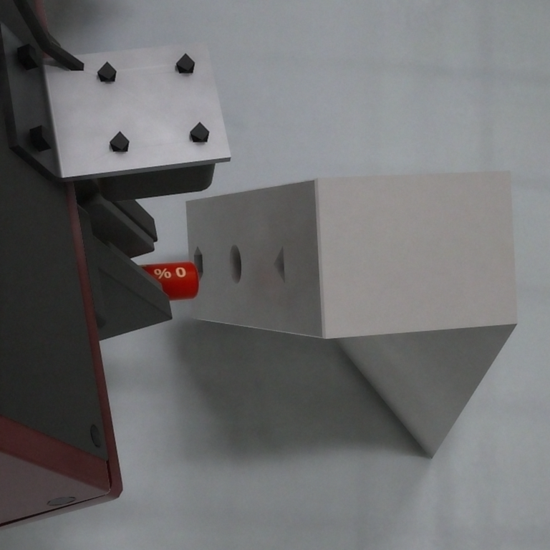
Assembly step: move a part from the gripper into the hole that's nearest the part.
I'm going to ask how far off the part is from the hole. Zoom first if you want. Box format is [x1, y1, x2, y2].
[140, 220, 260, 340]
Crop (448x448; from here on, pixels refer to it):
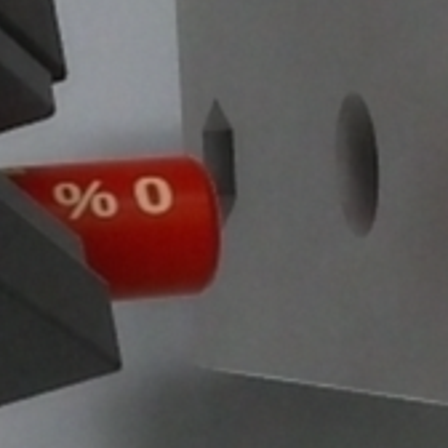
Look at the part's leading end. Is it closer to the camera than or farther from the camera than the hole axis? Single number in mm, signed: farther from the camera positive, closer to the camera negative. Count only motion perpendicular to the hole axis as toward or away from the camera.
-2
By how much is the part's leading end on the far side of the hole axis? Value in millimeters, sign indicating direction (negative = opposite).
-2
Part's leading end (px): (206, 224)
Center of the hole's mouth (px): (356, 164)
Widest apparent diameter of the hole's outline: 148 px
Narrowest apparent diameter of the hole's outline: 43 px
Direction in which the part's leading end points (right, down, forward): [0.94, -0.07, 0.34]
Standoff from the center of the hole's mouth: 12 mm
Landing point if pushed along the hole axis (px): (368, 214)
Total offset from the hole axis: 4 mm
